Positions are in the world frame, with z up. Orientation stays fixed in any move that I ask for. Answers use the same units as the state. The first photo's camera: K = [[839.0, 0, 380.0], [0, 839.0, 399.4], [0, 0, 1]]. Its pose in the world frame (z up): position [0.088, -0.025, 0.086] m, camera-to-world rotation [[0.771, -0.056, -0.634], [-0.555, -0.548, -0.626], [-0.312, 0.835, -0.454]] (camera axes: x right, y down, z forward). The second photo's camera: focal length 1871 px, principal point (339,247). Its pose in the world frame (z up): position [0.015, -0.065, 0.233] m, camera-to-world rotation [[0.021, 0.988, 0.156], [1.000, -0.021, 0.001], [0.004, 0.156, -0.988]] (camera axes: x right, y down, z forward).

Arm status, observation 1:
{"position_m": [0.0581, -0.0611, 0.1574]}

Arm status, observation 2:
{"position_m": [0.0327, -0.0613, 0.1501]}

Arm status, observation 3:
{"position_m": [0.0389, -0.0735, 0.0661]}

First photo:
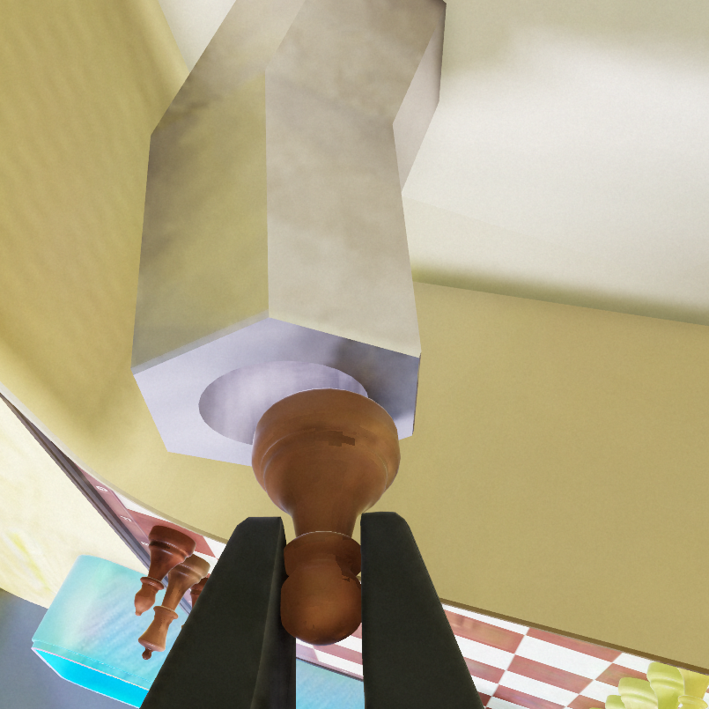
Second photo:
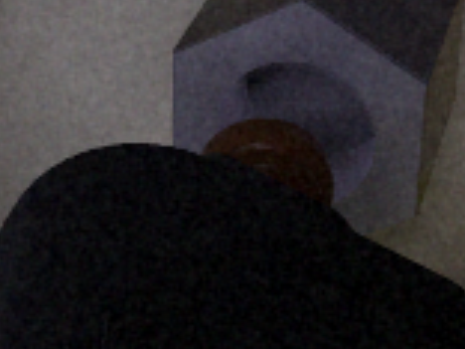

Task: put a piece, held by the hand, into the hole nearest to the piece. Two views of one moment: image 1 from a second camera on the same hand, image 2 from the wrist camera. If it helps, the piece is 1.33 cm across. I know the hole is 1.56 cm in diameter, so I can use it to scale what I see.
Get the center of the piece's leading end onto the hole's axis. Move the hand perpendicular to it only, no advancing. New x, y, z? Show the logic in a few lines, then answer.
Now at [0.0389, -0.0735, 0.0661]
Move by [-0.0024, 0.0025, 0.0014]
x: 0.0389 - 0.0024 = 0.0365
y: -0.0735 + 0.0025 = -0.0710
z: 0.0661 + 0.0014 = 0.0675
Answer: [0.0365, -0.0710, 0.0675]
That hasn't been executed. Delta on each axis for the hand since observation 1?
[-0.0192, -0.0124, -0.0913]
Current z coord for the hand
0.0661
